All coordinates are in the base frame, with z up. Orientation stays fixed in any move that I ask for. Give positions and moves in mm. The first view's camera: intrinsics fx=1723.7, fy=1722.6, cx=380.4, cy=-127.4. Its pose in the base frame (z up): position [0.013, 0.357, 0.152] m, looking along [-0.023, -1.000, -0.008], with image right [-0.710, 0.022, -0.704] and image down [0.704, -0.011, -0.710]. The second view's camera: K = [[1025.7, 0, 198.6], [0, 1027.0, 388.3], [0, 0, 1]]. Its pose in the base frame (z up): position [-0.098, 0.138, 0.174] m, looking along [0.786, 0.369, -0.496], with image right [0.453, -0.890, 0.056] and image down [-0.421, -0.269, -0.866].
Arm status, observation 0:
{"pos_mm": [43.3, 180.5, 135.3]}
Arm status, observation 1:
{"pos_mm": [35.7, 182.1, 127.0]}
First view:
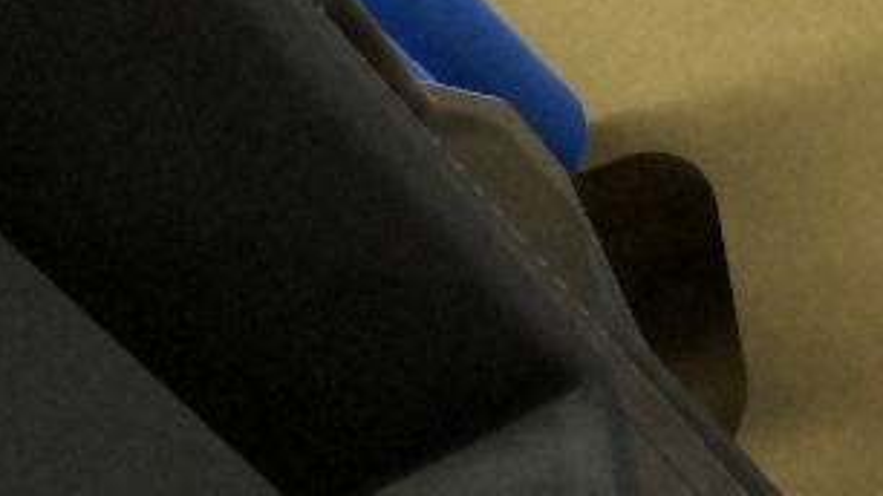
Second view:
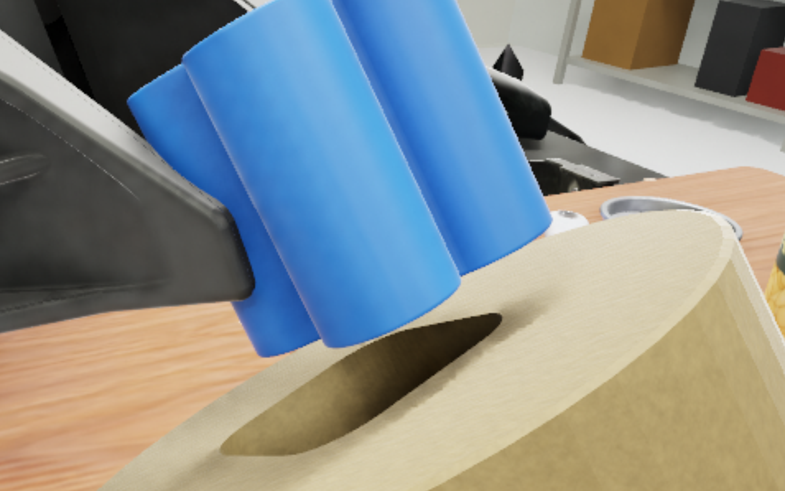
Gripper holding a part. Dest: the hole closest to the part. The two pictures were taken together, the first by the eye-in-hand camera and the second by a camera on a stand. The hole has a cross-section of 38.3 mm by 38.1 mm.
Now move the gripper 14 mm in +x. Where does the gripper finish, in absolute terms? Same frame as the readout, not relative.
[49.7, 182.1, 127.0]
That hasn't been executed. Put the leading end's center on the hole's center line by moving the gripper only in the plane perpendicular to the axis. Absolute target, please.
[33.3, 191.7, 119.7]
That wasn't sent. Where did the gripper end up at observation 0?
[43.3, 180.5, 135.3]
